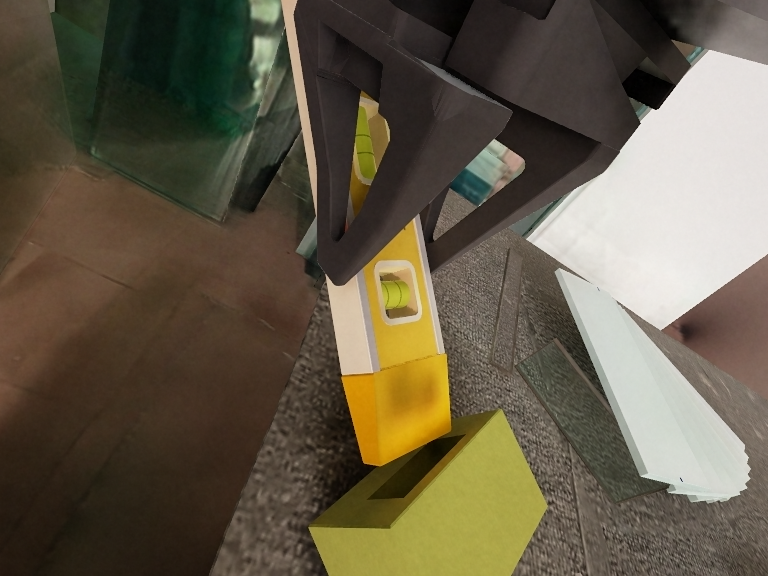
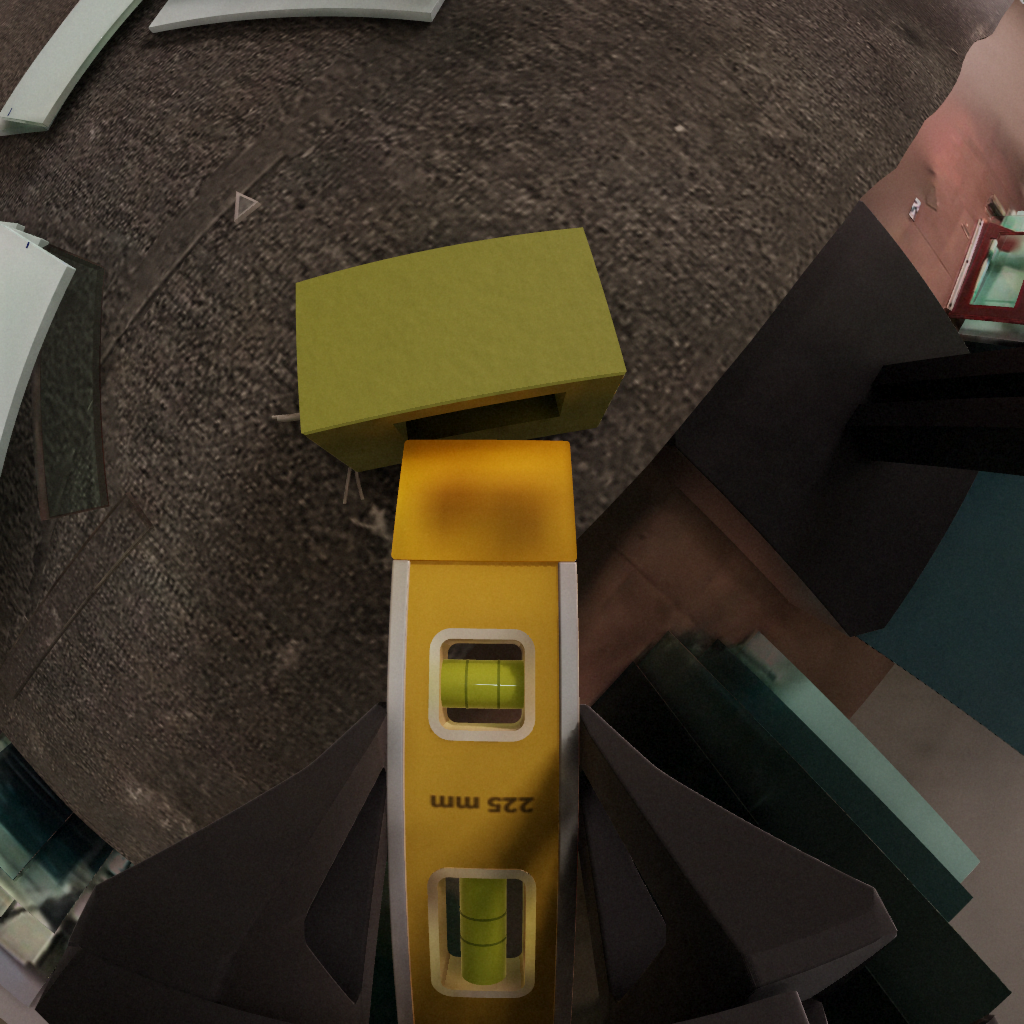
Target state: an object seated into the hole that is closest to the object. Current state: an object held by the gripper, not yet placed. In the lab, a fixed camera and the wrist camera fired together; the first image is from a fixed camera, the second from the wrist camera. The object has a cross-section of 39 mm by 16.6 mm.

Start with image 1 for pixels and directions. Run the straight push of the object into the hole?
Not yet. Swing the object's rear end 14.9° to the left, pivoting on its leading end. Turn it 2.5° anticlockwise, as seen from its rear end. Then push it straight in.
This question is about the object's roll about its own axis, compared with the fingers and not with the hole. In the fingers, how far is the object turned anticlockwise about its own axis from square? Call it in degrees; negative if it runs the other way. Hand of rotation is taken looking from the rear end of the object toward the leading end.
2.3
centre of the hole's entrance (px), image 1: [419, 464]
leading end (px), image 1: [410, 446]
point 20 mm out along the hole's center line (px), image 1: [395, 413]
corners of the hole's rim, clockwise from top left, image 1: [366, 499], [431, 440], [466, 434], [403, 497]
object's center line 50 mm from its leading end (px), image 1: [386, 309]
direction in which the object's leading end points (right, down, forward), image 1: [0.17, 0.98, -0.09]
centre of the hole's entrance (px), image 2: [481, 419]
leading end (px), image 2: [487, 446]
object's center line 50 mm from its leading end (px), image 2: [483, 659]
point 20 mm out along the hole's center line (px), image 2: [496, 498]
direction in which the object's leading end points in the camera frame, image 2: [0.00, -0.95, 0.31]
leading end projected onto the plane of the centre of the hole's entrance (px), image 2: [482, 419]
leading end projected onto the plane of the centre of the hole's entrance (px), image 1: [419, 465]
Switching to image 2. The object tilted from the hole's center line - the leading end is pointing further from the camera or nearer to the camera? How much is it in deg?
further, 10.6°
